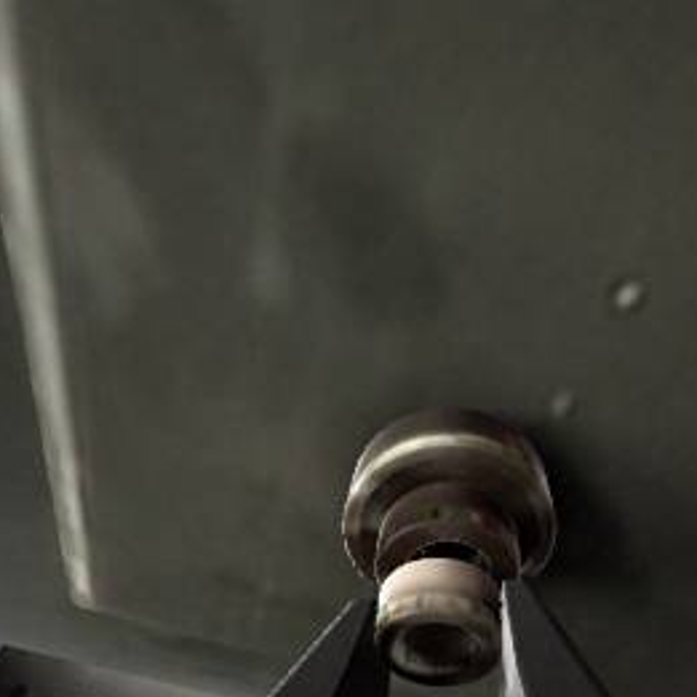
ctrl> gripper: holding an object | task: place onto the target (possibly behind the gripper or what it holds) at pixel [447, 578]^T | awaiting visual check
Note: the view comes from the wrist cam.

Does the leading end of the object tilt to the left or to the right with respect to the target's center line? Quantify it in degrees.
right, 1 degree
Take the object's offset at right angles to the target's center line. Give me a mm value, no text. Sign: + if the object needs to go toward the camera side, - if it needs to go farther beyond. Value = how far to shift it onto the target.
3
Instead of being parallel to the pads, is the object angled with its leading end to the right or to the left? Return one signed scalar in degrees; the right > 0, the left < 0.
0
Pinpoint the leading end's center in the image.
(441, 598)
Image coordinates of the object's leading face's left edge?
(380, 596)
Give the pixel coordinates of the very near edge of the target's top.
(448, 519)
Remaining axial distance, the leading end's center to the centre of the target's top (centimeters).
0.1 cm
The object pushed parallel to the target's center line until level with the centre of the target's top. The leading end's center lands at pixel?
(441, 593)
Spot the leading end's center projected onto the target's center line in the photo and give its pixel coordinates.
(447, 583)
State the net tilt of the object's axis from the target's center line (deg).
1 degree
